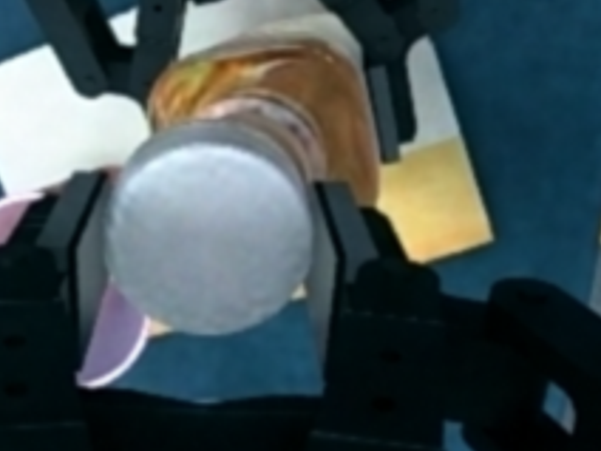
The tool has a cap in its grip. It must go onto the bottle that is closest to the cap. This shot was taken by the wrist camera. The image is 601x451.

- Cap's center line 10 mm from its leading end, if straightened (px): (198, 225)
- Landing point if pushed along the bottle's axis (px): (230, 182)
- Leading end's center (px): (209, 210)

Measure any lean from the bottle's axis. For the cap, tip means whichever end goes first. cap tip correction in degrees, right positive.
11
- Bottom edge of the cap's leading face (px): (209, 296)
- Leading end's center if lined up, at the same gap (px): (218, 219)
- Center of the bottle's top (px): (238, 189)
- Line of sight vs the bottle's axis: 18 degrees

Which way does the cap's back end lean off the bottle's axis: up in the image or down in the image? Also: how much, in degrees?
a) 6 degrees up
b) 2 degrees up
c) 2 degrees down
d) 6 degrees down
d

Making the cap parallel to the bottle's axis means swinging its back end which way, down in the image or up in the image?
Up
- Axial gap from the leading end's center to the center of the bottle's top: 23.0 mm

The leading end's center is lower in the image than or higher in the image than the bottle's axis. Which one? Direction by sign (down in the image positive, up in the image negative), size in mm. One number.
-1.7
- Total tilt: 12 degrees
